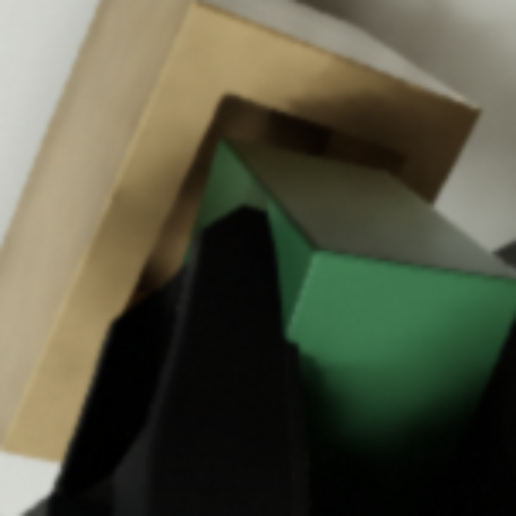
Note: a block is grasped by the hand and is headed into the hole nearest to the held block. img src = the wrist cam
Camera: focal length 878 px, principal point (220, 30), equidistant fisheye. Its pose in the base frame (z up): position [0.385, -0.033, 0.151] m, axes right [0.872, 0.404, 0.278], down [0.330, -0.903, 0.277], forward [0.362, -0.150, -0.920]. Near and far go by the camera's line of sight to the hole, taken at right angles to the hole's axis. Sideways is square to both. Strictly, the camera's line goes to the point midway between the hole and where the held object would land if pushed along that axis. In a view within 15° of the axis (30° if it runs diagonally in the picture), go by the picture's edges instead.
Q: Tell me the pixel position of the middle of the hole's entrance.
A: (256, 258)
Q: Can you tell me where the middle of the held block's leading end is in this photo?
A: (266, 279)
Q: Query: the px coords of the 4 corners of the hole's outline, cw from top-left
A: (224, 91), (409, 154), (282, 390), (102, 356)
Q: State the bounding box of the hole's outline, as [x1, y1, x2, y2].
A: [102, 91, 409, 390]
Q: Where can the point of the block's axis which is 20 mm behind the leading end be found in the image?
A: (313, 349)
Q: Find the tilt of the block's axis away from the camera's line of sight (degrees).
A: 31.0
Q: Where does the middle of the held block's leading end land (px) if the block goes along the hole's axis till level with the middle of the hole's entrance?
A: (255, 262)
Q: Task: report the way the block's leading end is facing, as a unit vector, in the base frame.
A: [0.08, -0.08, -0.99]
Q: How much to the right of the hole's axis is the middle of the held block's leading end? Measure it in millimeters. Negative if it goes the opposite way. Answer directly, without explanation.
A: 0
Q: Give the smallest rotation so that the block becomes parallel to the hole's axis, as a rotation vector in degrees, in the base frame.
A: [5, 5, 0]
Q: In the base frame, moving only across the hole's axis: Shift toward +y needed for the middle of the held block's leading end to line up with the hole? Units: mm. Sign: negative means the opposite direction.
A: 1
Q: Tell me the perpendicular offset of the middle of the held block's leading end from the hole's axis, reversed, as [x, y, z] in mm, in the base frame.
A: [-0.1, 0.6, 0.0]
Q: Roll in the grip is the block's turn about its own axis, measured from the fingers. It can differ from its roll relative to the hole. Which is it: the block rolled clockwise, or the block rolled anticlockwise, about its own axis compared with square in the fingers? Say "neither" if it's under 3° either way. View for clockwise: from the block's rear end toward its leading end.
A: anticlockwise
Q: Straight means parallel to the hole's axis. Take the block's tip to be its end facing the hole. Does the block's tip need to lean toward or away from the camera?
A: It needs to lean toward the camera.
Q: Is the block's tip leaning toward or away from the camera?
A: It's leaning away from the camera.
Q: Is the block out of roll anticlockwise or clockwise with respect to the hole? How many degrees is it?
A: 6.5° anticlockwise
